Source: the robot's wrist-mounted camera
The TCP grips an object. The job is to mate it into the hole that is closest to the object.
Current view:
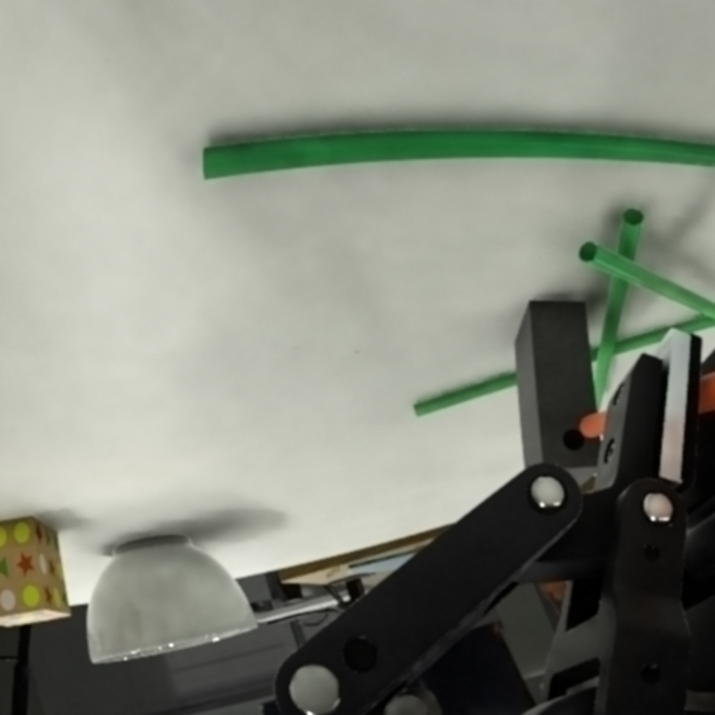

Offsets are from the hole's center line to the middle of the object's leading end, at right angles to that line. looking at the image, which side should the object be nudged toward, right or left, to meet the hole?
left

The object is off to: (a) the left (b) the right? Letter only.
b

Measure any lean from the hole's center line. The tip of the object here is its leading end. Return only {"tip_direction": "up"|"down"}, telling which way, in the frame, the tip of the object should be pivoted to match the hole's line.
{"tip_direction": "down"}

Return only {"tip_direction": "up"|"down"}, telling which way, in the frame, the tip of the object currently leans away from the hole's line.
{"tip_direction": "up"}

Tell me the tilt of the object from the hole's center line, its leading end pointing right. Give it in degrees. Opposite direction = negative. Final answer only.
-2

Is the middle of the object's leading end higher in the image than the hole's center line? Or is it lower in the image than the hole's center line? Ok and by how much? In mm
higher, 1.5 mm
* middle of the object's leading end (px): (590, 426)
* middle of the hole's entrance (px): (573, 439)
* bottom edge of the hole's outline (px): (572, 450)
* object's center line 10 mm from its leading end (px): (597, 424)
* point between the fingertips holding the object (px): (695, 364)
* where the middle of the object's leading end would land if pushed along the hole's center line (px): (580, 437)
